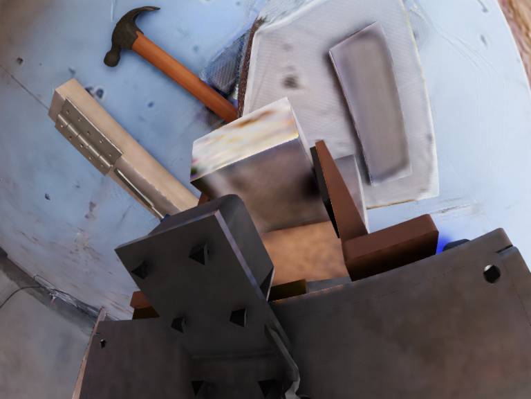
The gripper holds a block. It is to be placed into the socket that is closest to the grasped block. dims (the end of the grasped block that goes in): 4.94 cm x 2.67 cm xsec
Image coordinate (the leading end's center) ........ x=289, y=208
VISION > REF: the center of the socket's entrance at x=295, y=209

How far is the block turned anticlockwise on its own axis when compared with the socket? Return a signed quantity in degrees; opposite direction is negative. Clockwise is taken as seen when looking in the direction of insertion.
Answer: +8.7
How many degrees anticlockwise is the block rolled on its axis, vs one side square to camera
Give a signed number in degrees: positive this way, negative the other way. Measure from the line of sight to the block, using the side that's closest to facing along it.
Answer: -21.6
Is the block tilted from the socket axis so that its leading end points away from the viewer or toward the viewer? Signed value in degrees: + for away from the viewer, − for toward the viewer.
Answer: +17.8
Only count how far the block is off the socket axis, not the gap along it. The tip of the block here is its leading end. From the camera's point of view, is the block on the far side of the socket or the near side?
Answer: The near side
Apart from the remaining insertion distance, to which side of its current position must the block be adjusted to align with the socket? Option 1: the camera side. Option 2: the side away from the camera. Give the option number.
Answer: 2
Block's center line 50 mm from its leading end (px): x=254, y=160
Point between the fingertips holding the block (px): x=270, y=183
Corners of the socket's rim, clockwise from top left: x=261, y=201, x=335, y=183, x=337, y=219, x=252, y=236
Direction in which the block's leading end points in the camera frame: [0.40, 0.47, 0.79]
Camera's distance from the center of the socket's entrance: 16.6 cm
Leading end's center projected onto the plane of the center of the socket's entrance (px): x=292, y=213
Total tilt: 18.2°
